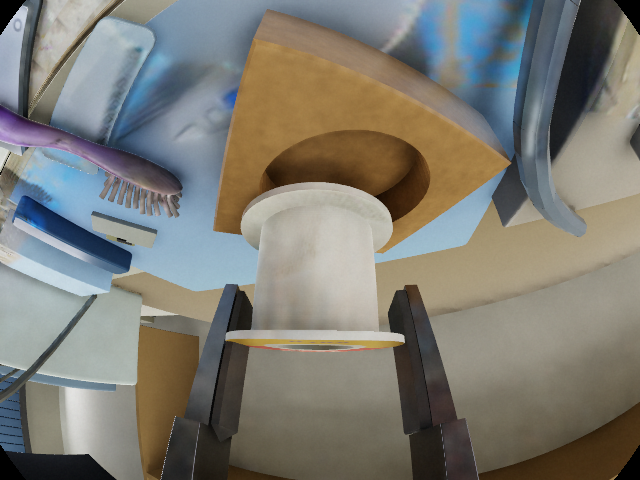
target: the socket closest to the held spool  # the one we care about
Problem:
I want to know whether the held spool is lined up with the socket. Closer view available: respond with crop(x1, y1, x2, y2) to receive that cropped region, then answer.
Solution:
crop(70, 10, 460, 400)
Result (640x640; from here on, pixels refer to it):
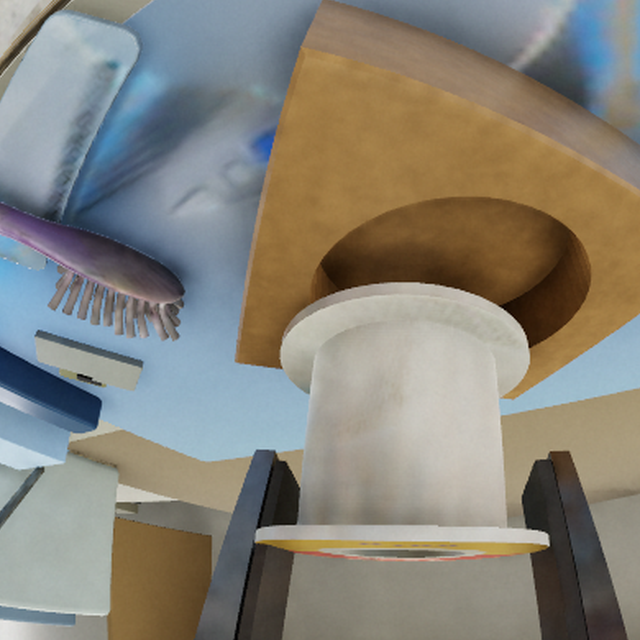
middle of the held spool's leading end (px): [404, 361]
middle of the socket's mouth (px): [453, 305]
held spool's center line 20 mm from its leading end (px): [403, 456]
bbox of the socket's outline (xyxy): [309, 196, 591, 368]
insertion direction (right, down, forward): [-0.06, -0.90, 0.43]
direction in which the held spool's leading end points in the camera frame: [0.01, -0.89, 0.46]
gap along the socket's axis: 3.3 mm
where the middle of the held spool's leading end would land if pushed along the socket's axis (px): [403, 347]
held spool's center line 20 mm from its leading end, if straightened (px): [410, 457]
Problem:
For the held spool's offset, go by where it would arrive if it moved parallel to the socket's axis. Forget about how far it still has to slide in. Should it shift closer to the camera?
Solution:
Yes
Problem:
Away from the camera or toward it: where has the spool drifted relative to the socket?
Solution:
Away from it
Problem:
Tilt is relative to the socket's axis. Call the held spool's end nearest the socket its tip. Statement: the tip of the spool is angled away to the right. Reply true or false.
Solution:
true
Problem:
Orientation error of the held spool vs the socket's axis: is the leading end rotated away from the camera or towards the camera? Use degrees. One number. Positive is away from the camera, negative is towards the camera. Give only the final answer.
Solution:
2
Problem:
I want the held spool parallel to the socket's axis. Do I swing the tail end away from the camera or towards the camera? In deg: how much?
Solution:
2° away
